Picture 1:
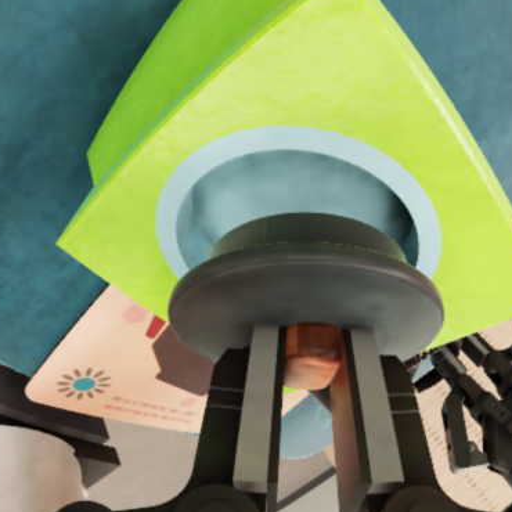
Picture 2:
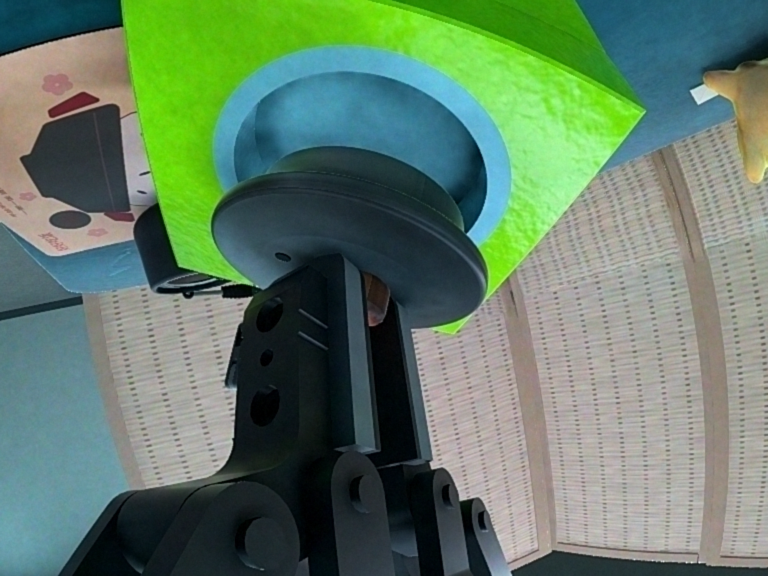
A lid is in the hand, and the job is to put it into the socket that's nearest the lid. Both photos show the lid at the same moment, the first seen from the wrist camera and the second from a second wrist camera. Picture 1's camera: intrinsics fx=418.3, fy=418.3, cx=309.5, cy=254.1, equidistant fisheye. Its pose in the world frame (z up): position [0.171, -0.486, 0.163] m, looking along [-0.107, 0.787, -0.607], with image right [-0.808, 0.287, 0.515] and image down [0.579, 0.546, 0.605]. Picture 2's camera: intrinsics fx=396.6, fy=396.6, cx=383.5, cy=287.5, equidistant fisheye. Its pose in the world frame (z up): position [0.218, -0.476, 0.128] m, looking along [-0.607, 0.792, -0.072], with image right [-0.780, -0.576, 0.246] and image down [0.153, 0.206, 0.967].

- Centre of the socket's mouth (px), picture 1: [294, 255]
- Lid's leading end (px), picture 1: [306, 277]
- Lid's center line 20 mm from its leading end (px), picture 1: [305, 354]
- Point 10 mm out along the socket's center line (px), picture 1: [290, 285]
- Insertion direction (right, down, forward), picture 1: [0.08, -0.71, 0.69]
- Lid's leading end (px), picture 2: [359, 218]
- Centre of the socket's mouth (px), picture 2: [355, 188]
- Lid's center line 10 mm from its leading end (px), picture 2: [349, 254]
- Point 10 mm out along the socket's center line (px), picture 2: [347, 218]
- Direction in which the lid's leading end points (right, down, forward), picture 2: [0.21, -0.89, 0.40]
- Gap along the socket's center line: 7 mm
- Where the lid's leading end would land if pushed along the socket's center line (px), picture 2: [364, 197]
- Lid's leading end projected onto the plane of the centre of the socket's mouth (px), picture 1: [308, 256]
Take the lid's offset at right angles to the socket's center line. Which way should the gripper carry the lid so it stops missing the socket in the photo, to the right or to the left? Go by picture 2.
It should carry it to the left.
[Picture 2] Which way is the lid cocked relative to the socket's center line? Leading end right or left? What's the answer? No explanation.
Right
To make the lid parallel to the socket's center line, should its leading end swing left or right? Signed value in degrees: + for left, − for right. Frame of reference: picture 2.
3
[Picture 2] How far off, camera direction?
2 mm too far from the camera.
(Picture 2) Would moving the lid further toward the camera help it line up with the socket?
Yes
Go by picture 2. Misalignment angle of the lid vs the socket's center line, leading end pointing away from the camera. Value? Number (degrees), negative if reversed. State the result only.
-10
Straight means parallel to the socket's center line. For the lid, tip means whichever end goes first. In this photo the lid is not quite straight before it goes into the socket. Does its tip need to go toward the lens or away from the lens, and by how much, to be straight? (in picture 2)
Away from the lens, 10°
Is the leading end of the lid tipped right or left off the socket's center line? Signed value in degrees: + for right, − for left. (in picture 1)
-5
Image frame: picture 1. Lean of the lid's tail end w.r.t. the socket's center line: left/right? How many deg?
Right, 5°
